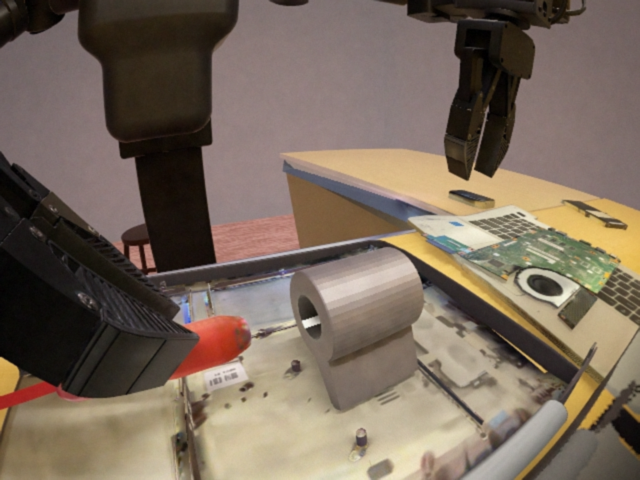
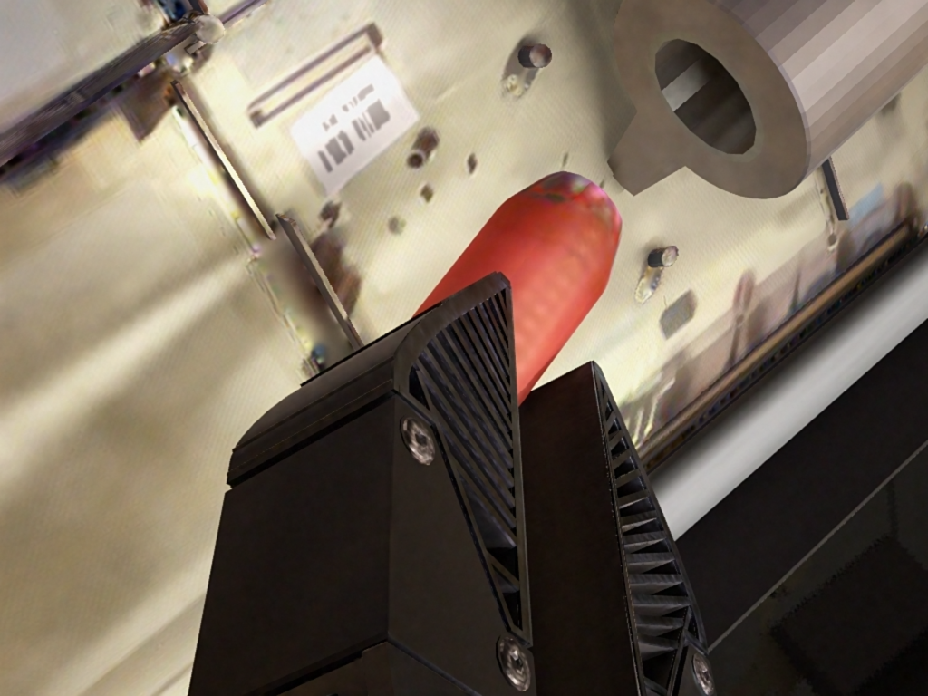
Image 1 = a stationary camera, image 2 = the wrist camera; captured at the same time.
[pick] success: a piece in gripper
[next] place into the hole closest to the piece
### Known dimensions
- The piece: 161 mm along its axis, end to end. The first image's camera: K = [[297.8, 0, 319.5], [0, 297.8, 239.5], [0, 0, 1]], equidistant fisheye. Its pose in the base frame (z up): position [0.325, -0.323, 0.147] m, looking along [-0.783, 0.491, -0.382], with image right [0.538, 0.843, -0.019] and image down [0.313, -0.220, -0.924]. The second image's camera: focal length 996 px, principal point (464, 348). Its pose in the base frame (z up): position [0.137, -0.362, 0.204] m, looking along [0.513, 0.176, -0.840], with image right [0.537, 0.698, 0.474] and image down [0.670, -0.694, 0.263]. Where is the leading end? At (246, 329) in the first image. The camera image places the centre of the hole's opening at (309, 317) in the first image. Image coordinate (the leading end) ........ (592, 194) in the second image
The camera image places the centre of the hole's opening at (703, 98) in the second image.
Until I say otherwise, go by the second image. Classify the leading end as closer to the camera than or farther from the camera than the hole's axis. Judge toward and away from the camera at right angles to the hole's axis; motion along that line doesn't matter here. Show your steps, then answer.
The second image: leading end at (592, 194), hole at (703, 98)
The first image: leading end at (246, 329), hole at (309, 317)
Let g be the gap along the axis, d the offset away from the second image's camera, and s the offset downward in the second image
s ≈ -0.2 mm
In the second image it looks 24.3 mm out along the axis: 0.85 g + 0.52 d = 24.3
In the first image it looks -3.6 mm across the axis (down is positive): 0.98 d + 0.2 s = -3.6
Solving: g = 30.8 mm, d = -3.6 mm
Answer: Closer
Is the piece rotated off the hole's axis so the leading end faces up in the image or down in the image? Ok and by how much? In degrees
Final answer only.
11° up
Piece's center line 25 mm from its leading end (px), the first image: (195, 346)
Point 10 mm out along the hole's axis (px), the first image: (290, 323)
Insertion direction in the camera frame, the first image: [0.88, -0.20, 0.44]
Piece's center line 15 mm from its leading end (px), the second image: (541, 260)
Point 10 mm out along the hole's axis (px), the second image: (666, 131)
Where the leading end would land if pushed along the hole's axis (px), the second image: (711, 91)
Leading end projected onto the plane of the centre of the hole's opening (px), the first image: (307, 310)
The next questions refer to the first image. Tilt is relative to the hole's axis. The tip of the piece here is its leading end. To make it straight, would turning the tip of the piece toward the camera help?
Yes
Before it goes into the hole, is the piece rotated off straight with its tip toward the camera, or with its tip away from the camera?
It's rotated with its tip away from the camera.
